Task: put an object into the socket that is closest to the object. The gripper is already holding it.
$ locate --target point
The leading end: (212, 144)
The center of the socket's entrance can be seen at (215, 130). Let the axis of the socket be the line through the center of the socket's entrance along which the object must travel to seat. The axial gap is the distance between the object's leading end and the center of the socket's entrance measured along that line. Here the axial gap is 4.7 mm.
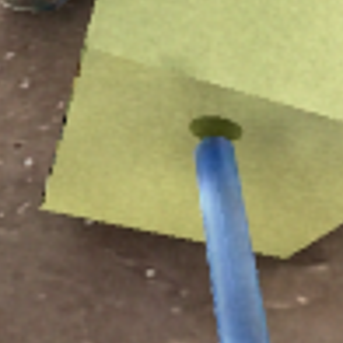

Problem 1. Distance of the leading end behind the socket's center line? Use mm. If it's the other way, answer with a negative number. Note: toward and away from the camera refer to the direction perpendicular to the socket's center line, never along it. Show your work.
Leading end at (212, 144), socket at (215, 130)
Gap along the axis ≈ 4.7 mm
Pushed straight in, it lands at (215, 123)
Its miss has a component of 6.2 px toward the viewer
Scale that way ≈ 2.36 px/mm
Offset = 6.2 / 2.36 = 2.6 mm
So: -2.6
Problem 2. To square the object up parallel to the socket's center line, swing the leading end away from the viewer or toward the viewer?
toward
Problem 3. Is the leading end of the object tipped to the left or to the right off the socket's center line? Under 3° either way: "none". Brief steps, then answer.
Leading end at (212, 144)
30 mm back along its center line: (235, 289)
If it were straight, that would be at (192, 297)
The difference has a component of 41.7 px to the right
At about 5.83 px/mm, that's 41.7 / 5.83 = 7.2 mm
Its tail end leans asin(7.2 / 30) = 14° that way, so its leading end points to the left
So: left
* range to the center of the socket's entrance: 12.5 cm
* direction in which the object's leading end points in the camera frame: [-0.19, -0.79, 0.58]
